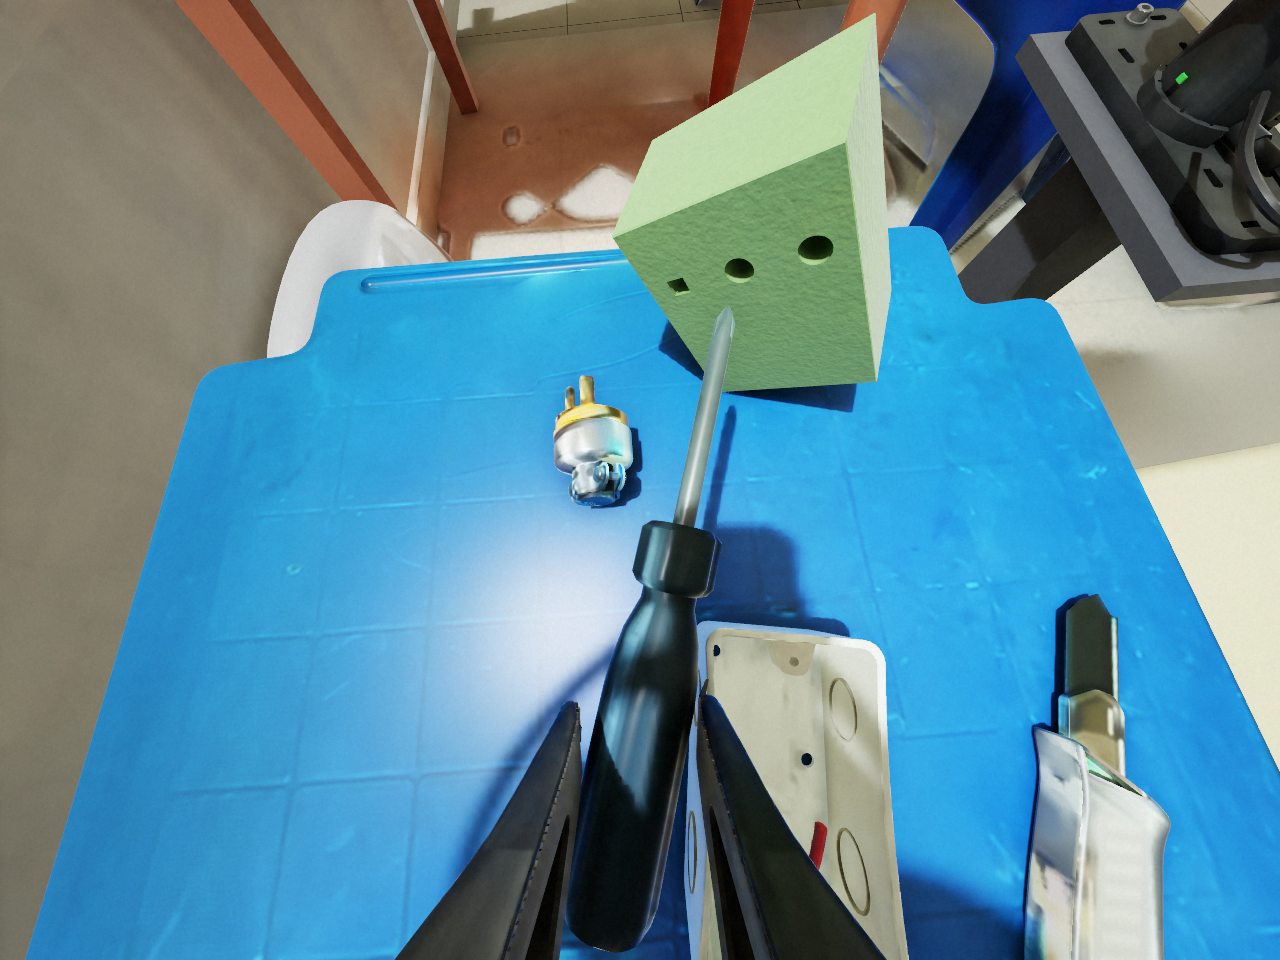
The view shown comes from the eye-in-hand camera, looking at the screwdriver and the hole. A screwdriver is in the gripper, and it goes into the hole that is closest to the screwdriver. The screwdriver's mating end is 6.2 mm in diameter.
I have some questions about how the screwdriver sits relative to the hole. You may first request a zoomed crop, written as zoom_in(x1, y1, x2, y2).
zoom_in(590, 150, 850, 410)
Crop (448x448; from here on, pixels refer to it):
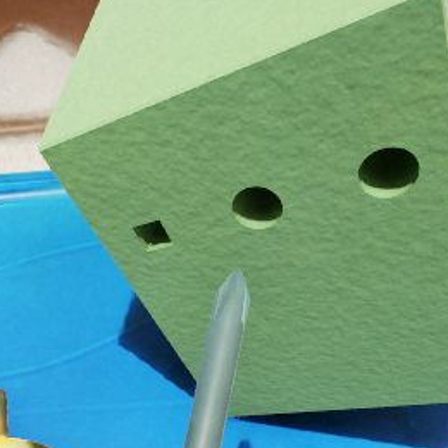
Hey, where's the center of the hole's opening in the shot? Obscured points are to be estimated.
[256, 208]
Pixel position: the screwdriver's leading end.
[238, 270]
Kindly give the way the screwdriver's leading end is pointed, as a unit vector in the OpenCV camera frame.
[0.22, -0.96, 0.18]
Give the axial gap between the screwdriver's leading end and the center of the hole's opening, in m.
0.0218
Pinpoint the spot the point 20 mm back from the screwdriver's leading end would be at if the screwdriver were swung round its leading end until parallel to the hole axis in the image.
[210, 365]
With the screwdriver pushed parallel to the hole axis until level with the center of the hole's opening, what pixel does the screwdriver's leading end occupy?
[266, 177]
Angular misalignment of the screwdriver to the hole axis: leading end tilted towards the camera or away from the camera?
towards
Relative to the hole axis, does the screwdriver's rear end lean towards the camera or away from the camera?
away
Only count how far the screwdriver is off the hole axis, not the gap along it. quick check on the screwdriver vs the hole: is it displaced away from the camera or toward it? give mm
toward the camera, 7.2 mm
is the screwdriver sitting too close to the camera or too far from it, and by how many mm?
too close to the camera, 7.2 mm
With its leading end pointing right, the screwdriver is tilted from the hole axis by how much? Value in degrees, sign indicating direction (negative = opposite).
-5
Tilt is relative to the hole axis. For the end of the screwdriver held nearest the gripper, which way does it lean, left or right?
right
